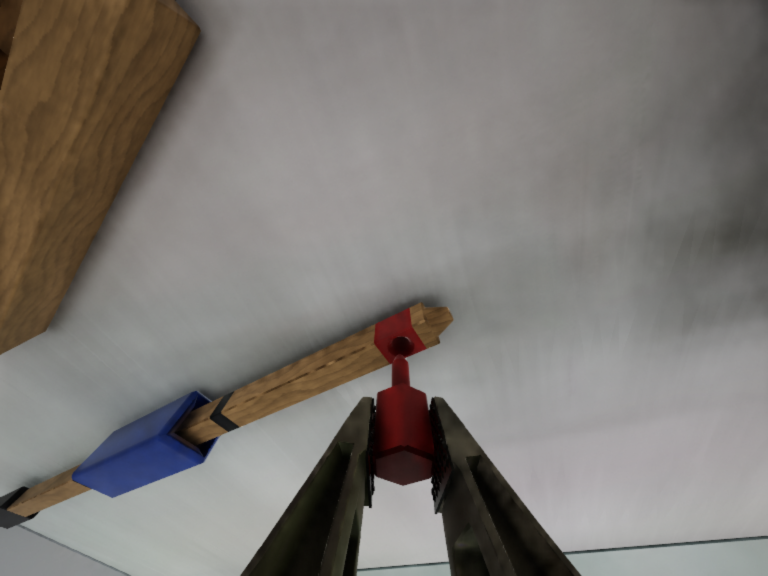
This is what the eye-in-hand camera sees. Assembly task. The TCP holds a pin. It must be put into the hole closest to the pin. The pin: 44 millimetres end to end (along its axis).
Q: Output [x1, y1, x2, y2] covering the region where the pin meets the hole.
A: [350, 290, 480, 420]
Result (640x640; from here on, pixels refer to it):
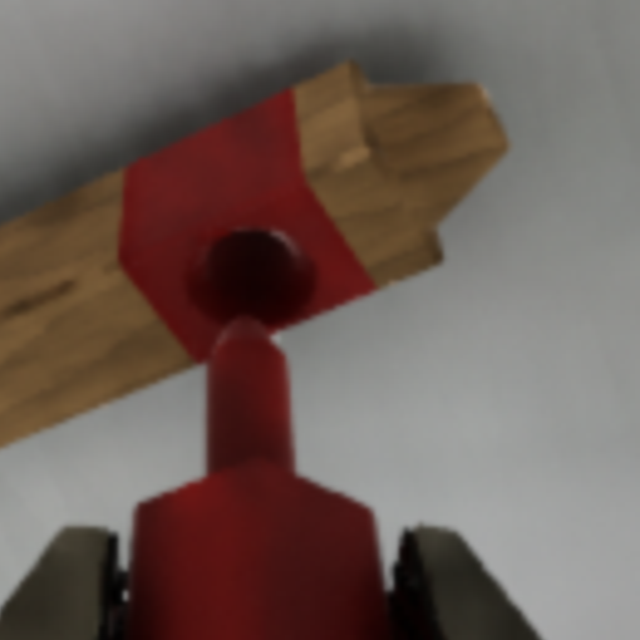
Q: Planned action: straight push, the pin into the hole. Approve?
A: No. Move the pin 0.7 mm right and 3.2 mm farther from the camera. Then slide it straight in.
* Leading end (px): (245, 328)
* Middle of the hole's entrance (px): (250, 279)
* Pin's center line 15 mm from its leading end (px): (250, 465)
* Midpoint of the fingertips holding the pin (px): (256, 585)
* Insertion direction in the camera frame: [0.02, -0.48, 0.88]
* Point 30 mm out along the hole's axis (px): (265, 555)
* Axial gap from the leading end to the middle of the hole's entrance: 9.8 mm
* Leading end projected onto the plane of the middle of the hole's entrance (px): (242, 253)
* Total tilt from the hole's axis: 1 deg
